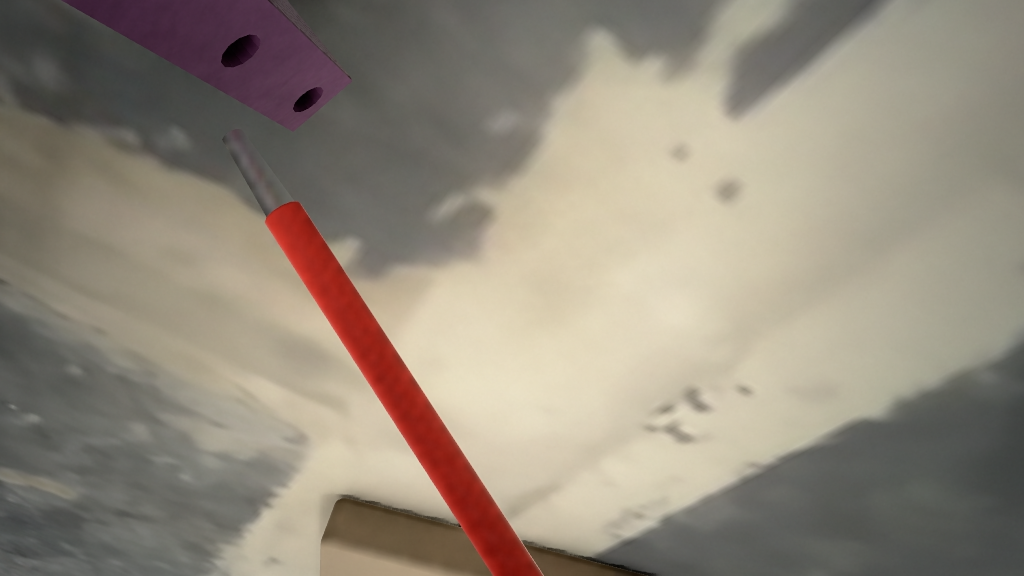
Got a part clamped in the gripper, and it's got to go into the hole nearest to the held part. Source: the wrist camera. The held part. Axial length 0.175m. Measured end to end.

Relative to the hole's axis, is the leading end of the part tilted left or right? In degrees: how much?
6 deg right
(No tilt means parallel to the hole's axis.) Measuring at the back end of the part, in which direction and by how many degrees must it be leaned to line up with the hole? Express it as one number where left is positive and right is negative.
-6°
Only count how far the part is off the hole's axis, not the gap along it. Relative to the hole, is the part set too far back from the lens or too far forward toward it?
Too far forward toward the lens, 5 mm.
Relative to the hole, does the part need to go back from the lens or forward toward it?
Back from the lens, 5 mm.
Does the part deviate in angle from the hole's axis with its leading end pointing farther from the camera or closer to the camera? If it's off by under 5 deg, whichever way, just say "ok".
ok
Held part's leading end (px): [232, 135]
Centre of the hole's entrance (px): [241, 51]
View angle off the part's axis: 65 deg
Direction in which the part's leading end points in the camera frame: [-0.56, -0.83, 0.09]
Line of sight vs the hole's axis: 62 deg
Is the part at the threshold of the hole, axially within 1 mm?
No
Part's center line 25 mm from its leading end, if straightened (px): [336, 263]
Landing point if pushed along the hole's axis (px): [182, 73]
